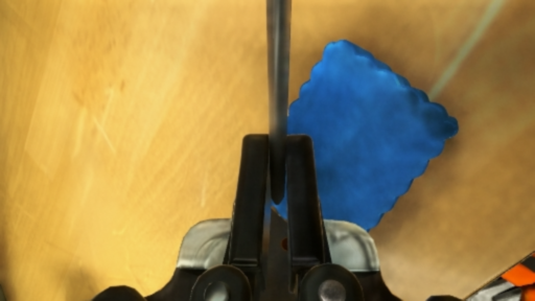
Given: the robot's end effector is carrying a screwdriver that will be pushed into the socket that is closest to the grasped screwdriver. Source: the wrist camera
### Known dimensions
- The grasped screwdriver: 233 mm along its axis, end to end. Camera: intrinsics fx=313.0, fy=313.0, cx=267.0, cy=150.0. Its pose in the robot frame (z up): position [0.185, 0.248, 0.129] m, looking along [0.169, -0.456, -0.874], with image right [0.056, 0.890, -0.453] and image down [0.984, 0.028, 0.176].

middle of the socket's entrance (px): [289, 244]
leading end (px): [277, 203]
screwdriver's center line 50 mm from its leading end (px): [273, 63]
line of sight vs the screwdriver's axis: 34 degrees
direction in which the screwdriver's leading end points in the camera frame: [0.04, 0.69, 0.72]
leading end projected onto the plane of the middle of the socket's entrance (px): [276, 253]

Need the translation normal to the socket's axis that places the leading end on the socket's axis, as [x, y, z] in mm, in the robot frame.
[-1.7, 3.0, -5.5]

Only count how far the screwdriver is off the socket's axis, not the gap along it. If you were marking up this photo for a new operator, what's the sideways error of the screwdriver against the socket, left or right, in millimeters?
Left, 4.7 mm

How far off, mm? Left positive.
4.7 mm

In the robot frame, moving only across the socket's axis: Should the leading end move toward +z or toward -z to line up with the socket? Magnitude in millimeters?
-z, 5.5 mm

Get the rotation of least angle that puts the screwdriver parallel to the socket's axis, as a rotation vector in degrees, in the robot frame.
[-1, -8, 2]

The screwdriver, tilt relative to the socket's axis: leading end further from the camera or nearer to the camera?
further

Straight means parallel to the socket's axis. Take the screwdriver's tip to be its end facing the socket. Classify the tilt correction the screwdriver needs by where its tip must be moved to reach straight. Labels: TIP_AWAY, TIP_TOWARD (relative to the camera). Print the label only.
TIP_TOWARD

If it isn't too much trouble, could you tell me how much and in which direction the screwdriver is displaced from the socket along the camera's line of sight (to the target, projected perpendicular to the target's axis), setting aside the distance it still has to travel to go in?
4.3 mm toward the camera

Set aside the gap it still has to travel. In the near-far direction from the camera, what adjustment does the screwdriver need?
Move it farther from the camera.

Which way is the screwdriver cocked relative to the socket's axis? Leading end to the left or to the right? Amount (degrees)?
right, 1 degree

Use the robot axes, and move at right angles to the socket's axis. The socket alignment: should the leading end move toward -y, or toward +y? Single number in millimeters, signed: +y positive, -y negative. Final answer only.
3.0

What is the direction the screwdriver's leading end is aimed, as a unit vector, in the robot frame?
[0.80, -0.28, -0.53]
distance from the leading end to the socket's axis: 6.4 mm
